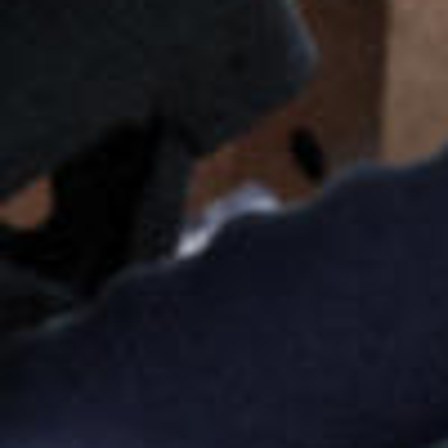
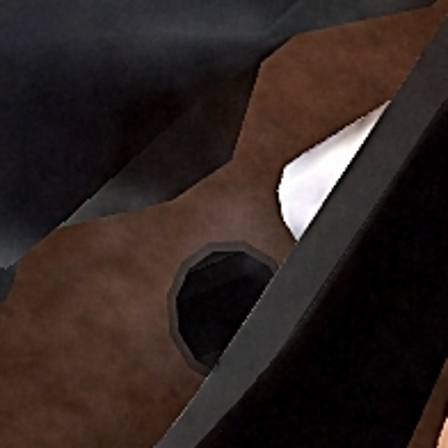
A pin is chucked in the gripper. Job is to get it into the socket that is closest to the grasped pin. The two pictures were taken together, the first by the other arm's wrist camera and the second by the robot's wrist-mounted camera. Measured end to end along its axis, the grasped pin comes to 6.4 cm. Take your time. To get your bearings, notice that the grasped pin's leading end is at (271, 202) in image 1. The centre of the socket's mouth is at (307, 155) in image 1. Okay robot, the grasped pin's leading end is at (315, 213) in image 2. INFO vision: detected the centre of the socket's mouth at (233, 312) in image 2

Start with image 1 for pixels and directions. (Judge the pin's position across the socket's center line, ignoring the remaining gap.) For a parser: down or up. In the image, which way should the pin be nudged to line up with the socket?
up
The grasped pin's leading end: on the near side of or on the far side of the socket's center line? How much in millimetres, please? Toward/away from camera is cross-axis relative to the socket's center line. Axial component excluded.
5 mm to the far side
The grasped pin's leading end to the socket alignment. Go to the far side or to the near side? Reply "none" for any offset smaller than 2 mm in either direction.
near side
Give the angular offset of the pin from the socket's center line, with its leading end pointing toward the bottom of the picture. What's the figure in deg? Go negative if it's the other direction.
-5
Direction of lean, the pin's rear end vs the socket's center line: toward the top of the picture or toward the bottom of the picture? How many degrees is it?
5 deg down
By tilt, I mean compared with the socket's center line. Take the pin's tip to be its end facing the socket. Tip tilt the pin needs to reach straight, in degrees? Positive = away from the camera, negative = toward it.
+14°
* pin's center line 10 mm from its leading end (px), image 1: (209, 237)
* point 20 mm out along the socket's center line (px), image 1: (189, 208)
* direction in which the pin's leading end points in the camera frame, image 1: [0.80, -0.48, 0.35]
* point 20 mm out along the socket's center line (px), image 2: (382, 256)
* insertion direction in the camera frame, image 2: [-0.49, 0.36, 0.79]
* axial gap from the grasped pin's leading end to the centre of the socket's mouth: 6 mm
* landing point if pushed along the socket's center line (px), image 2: (277, 229)
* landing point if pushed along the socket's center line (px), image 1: (303, 187)
